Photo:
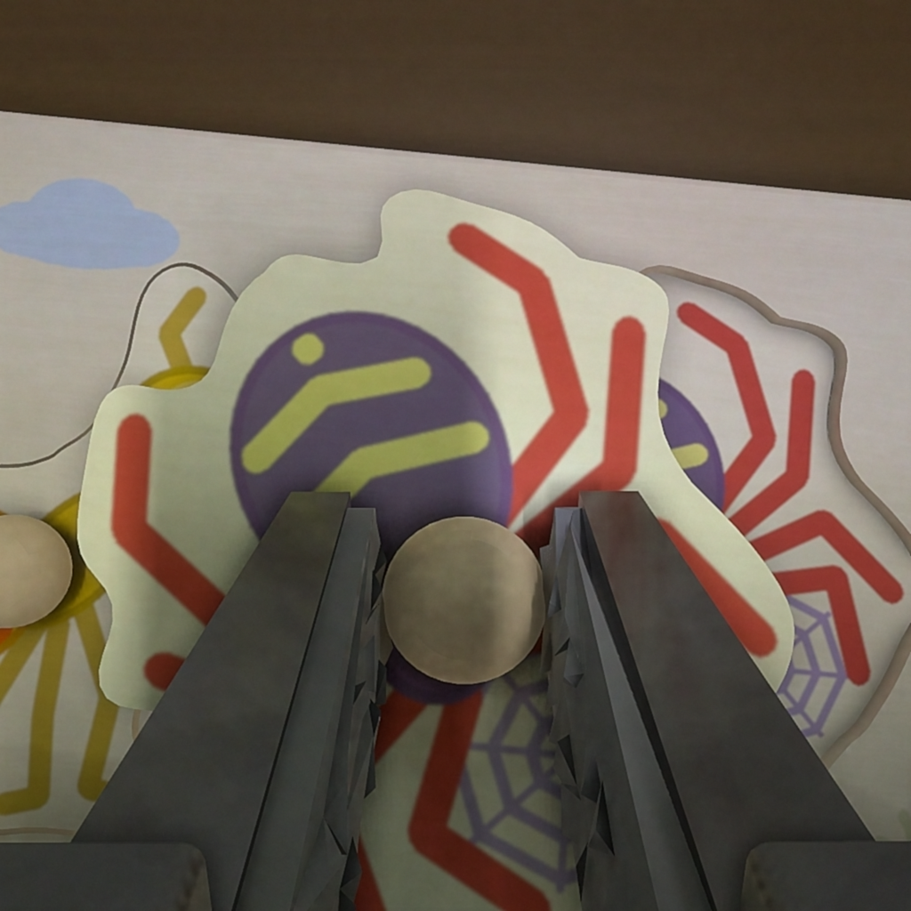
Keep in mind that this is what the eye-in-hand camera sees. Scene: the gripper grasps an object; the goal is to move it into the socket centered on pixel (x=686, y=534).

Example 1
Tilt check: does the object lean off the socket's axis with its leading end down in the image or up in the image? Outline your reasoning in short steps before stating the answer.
Leading end at (442,555)
10 mm back along its center line: (442,549)
If it were straight, that would be at (442,558)
The difference has a component of 8.4 px up in the image
At about 12.91 px/mm, that's 8.4 / 12.91 = 0.7 mm
Its tail end leans asin(0.7 / 10) = 4° that way, so its leading end points down in the image
=> Down

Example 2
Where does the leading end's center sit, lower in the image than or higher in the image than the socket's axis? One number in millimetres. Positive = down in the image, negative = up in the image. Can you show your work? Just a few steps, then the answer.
Leading end at (442,555), socket at (686,534)
Gap along the axis ≈ 29.4 mm
Pushed straight in, it lands at (443,551)
Its miss has a component of 16.4 px down in the image
Scale that way ≈ 8.25 px/mm
Offset = 16.4 / 8.25 = 2.0 mm
=> 2.0
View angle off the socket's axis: 15 deg
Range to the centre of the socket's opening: 11.4 cm
